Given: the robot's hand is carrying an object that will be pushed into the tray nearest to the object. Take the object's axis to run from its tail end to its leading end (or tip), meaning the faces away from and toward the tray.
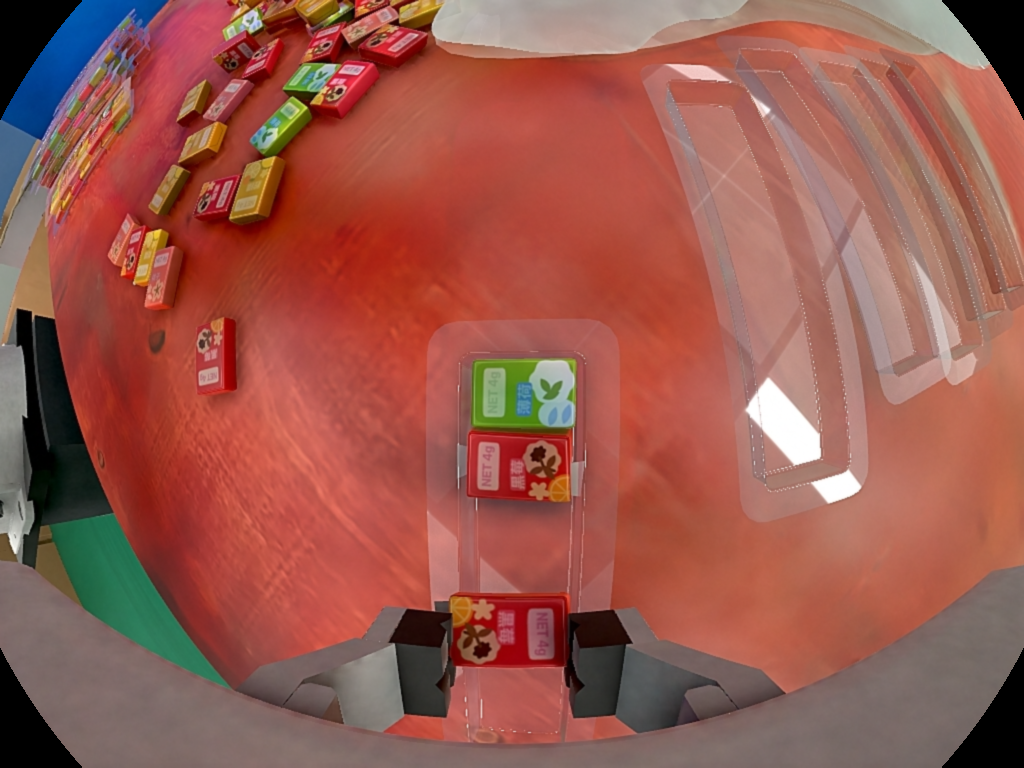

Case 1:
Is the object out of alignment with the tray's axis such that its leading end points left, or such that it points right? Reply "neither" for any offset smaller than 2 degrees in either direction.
left
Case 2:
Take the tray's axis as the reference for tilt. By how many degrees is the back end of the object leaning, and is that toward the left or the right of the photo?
4°, toward the right.
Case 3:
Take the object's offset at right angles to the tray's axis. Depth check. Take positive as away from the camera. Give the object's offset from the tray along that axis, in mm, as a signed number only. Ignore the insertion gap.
+1
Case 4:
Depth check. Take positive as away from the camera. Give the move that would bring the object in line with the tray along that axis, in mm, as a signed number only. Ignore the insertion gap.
-1
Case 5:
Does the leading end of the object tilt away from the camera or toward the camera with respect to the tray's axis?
away
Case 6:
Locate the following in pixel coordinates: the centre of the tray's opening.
(519, 602)
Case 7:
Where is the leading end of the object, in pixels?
(512, 627)
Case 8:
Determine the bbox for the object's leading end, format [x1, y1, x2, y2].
[453, 590, 571, 661]
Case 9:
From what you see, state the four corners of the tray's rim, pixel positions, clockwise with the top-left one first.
(460, 354), (583, 352), (563, 758), (470, 751)
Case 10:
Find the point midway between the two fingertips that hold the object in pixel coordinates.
(510, 637)
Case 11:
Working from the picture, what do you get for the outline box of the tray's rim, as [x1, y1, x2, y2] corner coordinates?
[460, 352, 583, 758]
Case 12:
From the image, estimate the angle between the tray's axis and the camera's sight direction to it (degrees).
29 degrees
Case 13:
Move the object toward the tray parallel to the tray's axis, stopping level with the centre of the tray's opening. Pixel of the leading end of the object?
(518, 604)
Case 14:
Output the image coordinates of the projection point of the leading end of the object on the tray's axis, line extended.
(513, 625)
